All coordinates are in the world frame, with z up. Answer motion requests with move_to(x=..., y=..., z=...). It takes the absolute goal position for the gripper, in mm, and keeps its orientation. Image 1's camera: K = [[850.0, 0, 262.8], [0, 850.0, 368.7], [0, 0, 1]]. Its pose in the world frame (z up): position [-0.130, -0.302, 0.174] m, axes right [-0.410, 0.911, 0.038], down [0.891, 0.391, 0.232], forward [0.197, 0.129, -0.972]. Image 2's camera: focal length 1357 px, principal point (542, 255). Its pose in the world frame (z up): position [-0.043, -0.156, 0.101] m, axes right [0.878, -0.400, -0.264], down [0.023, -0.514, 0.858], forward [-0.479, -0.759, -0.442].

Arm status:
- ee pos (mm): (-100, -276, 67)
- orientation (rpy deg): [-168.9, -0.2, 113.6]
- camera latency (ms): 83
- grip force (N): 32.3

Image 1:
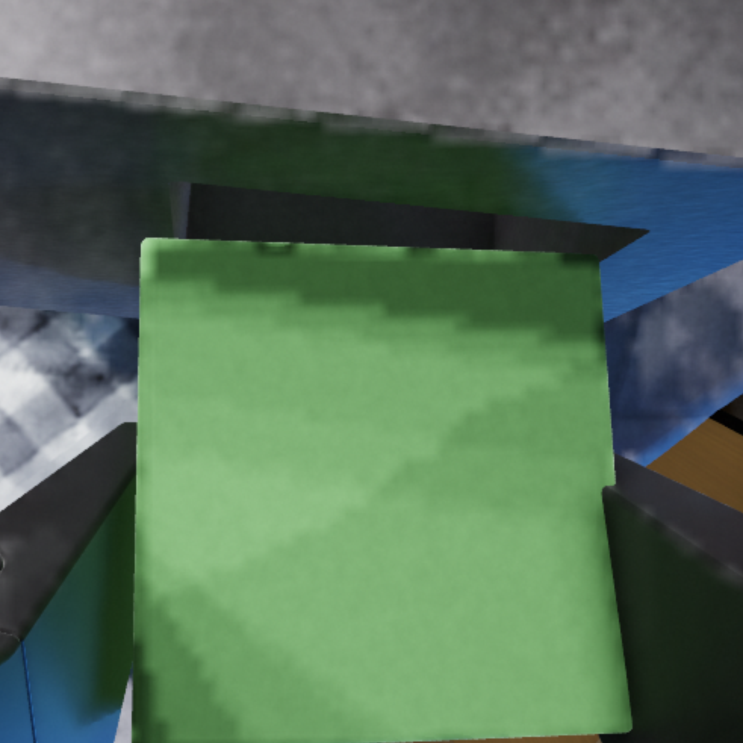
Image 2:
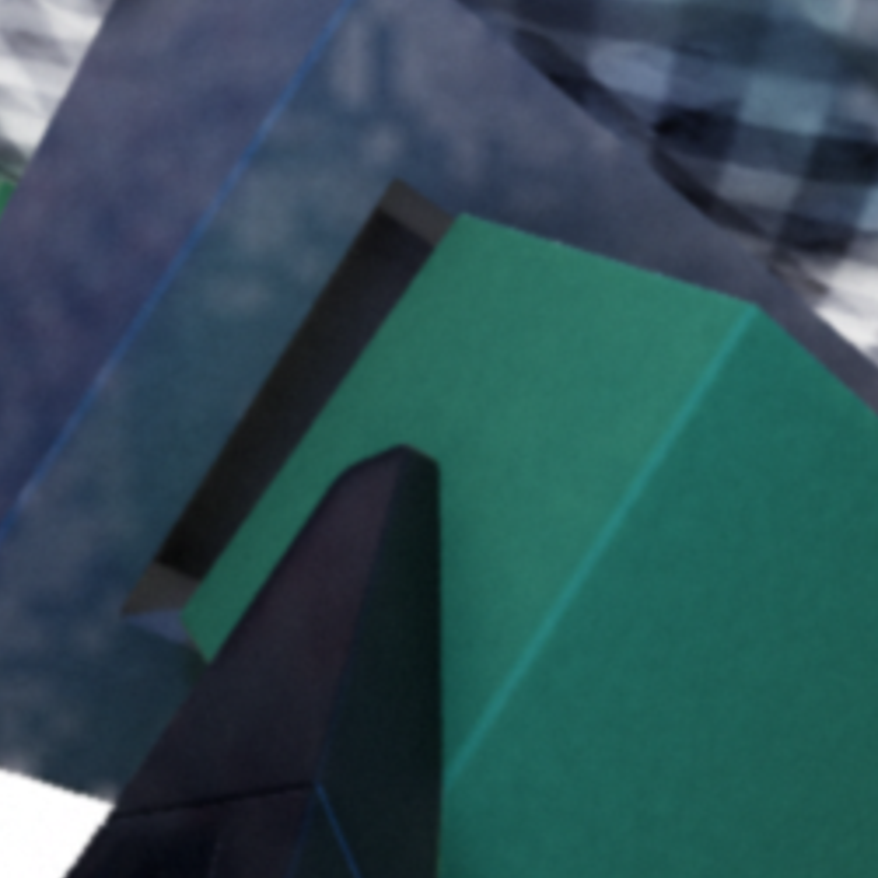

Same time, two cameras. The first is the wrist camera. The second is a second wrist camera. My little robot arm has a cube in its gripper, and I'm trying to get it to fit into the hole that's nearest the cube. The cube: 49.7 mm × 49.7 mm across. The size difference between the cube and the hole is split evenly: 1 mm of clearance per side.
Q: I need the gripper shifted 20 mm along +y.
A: move_to(x=-100, y=-256, z=67)

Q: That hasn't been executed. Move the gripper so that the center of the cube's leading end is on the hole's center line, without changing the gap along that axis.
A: move_to(x=-102, y=-272, z=67)
